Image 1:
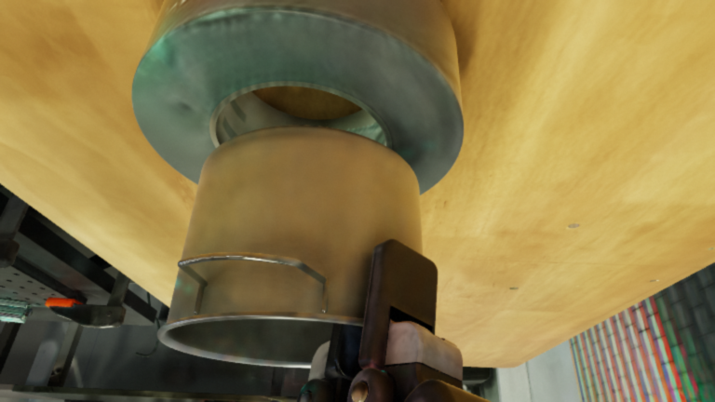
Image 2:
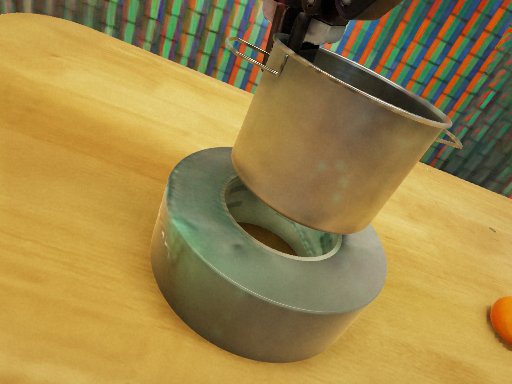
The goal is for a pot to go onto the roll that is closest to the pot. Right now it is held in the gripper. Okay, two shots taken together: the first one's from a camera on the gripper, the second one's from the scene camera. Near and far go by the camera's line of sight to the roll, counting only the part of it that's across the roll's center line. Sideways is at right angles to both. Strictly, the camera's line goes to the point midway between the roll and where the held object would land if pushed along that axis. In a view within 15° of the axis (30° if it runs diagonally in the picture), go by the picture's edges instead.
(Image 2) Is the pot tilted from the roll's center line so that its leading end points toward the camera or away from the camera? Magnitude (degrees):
toward, 2 degrees
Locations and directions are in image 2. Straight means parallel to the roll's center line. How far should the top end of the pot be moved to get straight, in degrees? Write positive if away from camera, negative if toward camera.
-2°
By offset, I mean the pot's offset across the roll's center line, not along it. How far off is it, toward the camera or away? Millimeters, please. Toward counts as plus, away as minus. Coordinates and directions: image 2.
-7 mm
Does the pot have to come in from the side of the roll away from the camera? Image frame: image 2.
Yes
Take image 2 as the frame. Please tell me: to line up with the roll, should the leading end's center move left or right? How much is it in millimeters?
left, 2 mm
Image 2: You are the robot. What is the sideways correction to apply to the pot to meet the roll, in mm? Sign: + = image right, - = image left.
-2 mm
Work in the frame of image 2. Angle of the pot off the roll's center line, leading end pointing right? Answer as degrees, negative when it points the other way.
-1
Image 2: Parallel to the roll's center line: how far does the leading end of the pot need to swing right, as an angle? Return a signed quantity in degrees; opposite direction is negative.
1
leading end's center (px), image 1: [312, 185]
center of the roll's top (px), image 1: [302, 146]
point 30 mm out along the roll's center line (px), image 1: [294, 205]
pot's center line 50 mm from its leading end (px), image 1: [303, 300]
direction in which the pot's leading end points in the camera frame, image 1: [0.02, -0.88, 0.47]
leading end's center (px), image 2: [300, 183]
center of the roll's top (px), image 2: [282, 210]
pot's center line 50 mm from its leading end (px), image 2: [343, 108]
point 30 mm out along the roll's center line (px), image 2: [304, 170]
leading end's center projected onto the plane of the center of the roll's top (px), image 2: [288, 206]
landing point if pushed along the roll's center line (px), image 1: [316, 151]
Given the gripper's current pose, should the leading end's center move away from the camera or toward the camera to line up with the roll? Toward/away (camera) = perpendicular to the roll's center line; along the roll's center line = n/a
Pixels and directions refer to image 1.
toward
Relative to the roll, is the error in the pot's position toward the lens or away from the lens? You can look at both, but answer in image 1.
Away from the lens
